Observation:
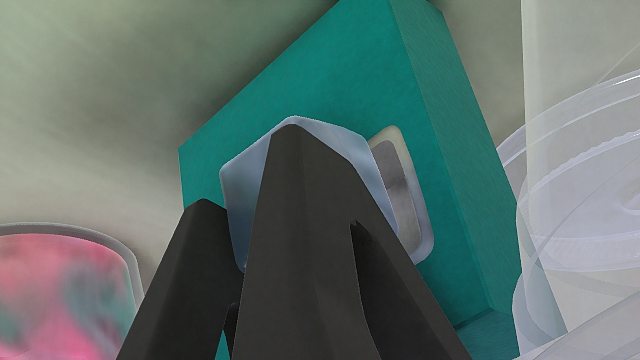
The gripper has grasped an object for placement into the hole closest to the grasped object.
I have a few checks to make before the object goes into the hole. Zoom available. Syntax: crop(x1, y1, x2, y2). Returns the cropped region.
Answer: crop(250, 30, 550, 330)
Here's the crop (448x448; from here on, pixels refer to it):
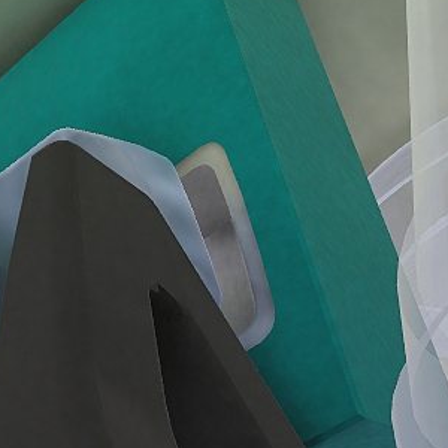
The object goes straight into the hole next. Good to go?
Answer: Not yet. Swing the object's rear end 5° up in the image and 8° away from the camera, pivoting on its leading end. Twist it 3° counterclockwise, as seen from its rear end. Then push it straight in.
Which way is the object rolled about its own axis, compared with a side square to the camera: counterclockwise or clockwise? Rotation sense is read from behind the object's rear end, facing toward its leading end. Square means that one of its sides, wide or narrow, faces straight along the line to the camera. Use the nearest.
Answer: counterclockwise
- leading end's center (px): (140, 270)
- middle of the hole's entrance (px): (162, 284)
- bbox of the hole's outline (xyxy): [79, 154, 262, 414]
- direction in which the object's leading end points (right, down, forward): [0.65, 0.17, 0.74]
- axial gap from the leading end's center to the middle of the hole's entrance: 0.004 m
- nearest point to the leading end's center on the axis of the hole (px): (139, 275)
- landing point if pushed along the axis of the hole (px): (163, 278)
